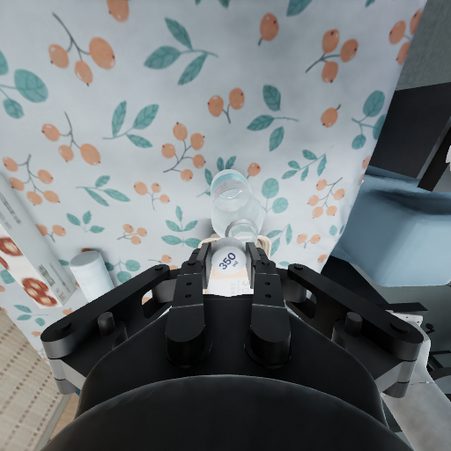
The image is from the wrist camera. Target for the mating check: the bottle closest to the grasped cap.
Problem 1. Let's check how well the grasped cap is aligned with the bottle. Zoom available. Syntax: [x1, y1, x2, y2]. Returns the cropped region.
[180, 190, 280, 290]
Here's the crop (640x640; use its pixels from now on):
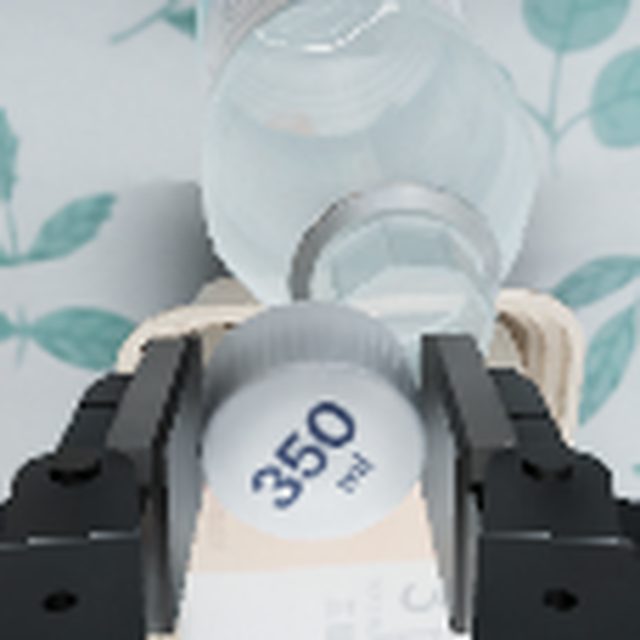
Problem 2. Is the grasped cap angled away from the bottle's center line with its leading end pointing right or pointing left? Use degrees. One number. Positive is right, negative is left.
1.6
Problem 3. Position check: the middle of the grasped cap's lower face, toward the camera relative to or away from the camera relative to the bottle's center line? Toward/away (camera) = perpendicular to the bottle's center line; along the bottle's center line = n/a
away
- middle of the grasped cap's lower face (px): x=308, y=390
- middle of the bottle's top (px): x=411, y=336
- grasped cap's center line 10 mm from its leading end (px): x=312, y=436
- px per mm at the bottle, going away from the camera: 5.8
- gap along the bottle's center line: 3.0 mm
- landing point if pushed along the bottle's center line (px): x=306, y=376
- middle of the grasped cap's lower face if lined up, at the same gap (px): x=414, y=349
